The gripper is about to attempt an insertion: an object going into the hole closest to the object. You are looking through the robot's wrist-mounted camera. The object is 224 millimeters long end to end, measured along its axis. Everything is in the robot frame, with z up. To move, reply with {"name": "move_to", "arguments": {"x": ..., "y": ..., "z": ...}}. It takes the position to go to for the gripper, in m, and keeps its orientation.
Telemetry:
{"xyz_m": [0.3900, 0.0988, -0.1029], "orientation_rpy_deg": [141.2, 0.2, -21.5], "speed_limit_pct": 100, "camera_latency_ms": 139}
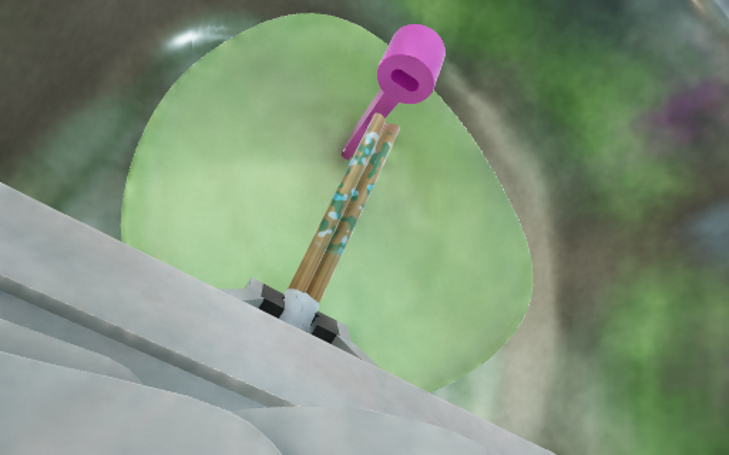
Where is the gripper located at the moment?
[0.3900, 0.0988, -0.1029]
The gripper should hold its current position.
{"name": "move_to", "arguments": {"x": 0.3900, "y": 0.0988, "z": -0.1029}}
